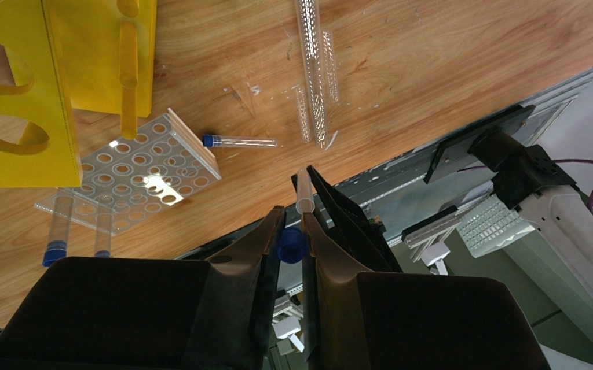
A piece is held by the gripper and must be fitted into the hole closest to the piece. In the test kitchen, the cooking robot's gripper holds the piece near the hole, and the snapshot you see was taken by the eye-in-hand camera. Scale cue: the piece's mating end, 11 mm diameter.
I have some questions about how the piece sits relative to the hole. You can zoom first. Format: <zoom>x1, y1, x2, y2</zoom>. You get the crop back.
<zoom>240, 180, 340, 280</zoom>
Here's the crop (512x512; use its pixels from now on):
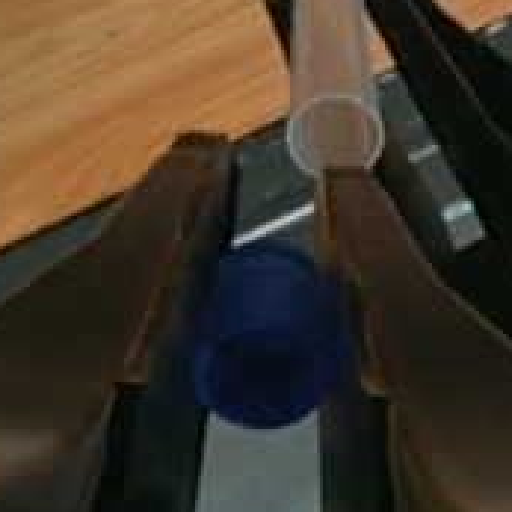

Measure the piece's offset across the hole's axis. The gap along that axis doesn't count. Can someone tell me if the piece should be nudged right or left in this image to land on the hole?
It should be nudged right.

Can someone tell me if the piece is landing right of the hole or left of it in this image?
It's landing left of it.

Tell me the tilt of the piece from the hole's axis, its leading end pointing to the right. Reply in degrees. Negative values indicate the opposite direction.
0.7

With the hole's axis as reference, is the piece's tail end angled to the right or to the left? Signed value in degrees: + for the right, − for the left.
-0.7

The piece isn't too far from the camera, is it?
Yes, it is.

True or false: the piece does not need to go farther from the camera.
True
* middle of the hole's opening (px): (334, 137)
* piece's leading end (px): (267, 274)
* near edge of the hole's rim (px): (335, 95)
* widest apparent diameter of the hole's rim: 90 px
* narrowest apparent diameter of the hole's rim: 80 px
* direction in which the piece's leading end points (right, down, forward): [0.02, -0.39, 0.92]
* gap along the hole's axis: 30.3 mm
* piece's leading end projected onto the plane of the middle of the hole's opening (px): (274, 147)
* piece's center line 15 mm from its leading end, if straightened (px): (263, 359)
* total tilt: 2.4 degrees
